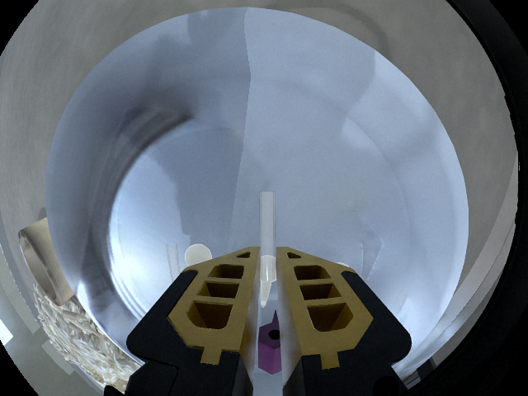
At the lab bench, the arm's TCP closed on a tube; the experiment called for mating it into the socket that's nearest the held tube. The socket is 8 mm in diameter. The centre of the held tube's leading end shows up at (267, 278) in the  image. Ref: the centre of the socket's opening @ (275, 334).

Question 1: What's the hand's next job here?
Tilt the tube's tail end 12° toward the camera, pivoting on its leading end. Shift the tube 5.5 mm right and 1.5 mm toward the camera. Then push it straight in.
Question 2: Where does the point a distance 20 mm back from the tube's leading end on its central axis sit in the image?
(267, 238)
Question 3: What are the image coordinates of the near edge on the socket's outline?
(274, 339)
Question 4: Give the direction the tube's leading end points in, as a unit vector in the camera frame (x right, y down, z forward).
[0.00, 1.00, 0.08]
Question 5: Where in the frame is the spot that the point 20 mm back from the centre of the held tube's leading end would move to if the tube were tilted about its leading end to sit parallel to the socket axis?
(268, 241)
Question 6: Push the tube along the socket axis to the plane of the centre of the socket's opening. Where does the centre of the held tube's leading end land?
(265, 332)
